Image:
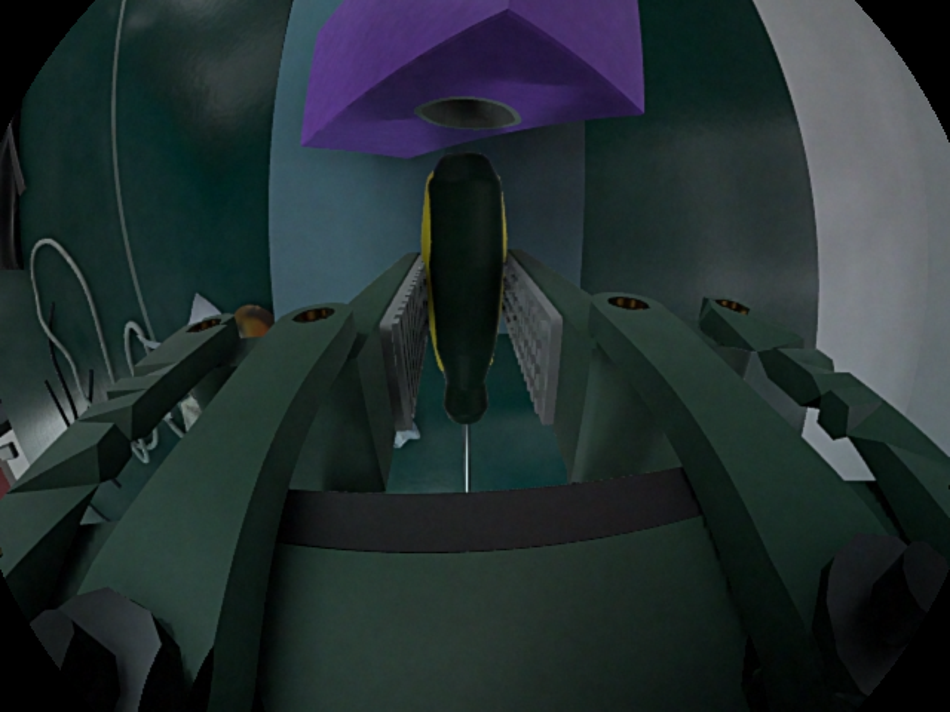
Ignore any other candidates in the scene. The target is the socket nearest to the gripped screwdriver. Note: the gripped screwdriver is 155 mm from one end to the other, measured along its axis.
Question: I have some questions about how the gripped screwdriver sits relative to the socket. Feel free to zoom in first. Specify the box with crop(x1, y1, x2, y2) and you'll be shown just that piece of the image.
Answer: crop(280, 10, 700, 430)
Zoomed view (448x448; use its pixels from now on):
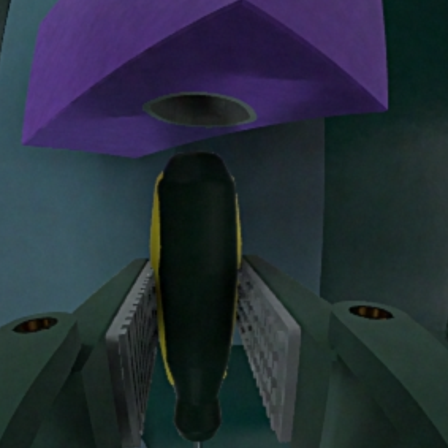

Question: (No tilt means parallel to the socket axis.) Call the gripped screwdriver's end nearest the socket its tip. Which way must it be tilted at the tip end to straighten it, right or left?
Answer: right

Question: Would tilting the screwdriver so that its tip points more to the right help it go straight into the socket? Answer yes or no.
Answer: yes

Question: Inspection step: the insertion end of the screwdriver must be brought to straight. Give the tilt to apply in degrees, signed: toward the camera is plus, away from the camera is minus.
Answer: -5°
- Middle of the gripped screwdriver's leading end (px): [195, 151]
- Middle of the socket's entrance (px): [200, 111]
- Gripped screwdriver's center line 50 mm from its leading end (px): [196, 316]
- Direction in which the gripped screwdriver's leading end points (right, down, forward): [0.00, -0.92, -0.40]
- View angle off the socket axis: 70 deg

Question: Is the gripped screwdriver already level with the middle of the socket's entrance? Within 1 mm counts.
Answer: No
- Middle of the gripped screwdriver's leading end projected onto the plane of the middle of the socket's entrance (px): [198, 112]
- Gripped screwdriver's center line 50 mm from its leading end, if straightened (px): [186, 320]
